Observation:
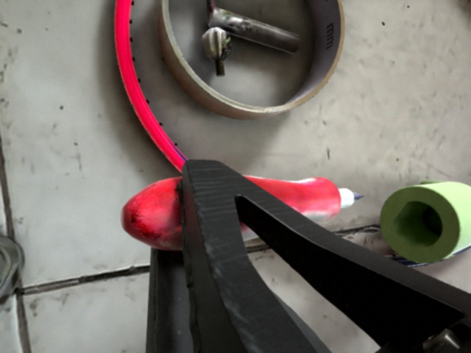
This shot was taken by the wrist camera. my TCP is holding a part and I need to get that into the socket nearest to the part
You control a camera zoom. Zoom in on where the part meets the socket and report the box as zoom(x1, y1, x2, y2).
zoom(201, 40, 471, 310)
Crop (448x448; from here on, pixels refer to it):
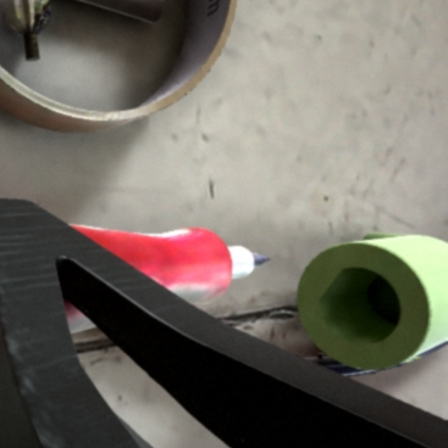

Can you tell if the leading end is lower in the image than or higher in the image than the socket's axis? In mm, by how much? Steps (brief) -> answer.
Leading end at [270, 259], socket at [357, 305]
Gap along the axis ≈ 21.3 mm
Pushed straight in, it lands at [308, 254]
Its miss has a component of 60.5 px toward the top of the picture
Scale that way ≈ 3.59 px/mm
Offset = 60.5 / 3.59 = 16.9 mm
Answer: higher, 16.9 mm

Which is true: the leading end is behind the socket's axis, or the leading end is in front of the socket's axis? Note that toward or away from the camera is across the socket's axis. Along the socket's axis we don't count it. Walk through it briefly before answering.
Leading end at [270, 259], socket at [357, 305]
Gap along the axis ≈ 21.3 mm
Pushed straight in, it lands at [308, 254]
Its miss has a component of 33.2 px away from the viewer
Scale that way ≈ 3.5 px/mm
Offset = 33.2 / 3.5 = 9.5 mm
Answer: behind

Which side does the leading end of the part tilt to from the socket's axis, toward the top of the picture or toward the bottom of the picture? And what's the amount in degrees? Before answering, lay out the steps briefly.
Leading end at [270, 259]
50 mm back along its center line: [147, 270]
If it were straight, that would be at [148, 275]
The difference has a component of 5.0 px toward the top of the picture
At about 4.73 px/mm, that's 5.0 / 4.73 = 1.1 mm
Its rear end leans asin(1.1 / 50) = 1° that way, so its leading end points toward the bottom of the picture
Answer: down, 1°
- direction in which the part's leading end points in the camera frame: [0.76, -0.01, 0.65]
